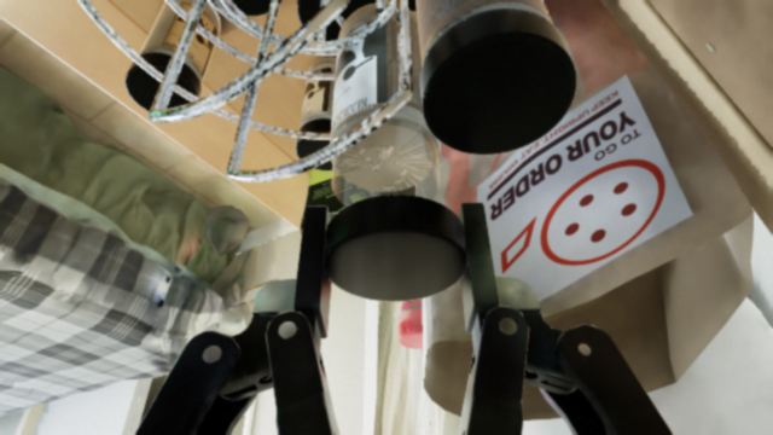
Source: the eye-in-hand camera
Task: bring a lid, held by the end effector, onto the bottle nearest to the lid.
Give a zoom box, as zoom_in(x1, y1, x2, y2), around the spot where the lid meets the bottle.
zoom_in(290, 40, 520, 270)
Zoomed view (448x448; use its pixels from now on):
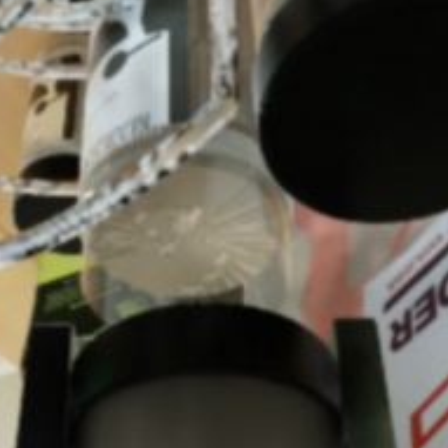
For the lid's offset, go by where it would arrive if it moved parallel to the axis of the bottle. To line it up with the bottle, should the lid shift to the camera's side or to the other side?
the other side
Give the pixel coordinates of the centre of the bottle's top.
[185, 237]
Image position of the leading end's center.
[203, 386]
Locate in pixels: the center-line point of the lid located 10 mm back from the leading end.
[205, 437]
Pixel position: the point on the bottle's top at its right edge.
[280, 235]
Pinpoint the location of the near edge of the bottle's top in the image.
[183, 165]
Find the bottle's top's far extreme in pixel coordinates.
[187, 297]
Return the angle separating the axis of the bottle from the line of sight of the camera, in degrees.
47°
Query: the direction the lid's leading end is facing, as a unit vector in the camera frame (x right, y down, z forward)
[-0.01, -0.80, 0.60]
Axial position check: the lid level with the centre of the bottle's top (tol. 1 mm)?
no
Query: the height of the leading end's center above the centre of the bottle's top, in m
0.0367 m
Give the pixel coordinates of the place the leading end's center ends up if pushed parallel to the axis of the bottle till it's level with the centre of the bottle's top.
[199, 226]
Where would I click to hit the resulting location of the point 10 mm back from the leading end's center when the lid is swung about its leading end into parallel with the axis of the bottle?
[205, 437]
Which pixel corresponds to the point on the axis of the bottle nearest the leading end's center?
[188, 395]
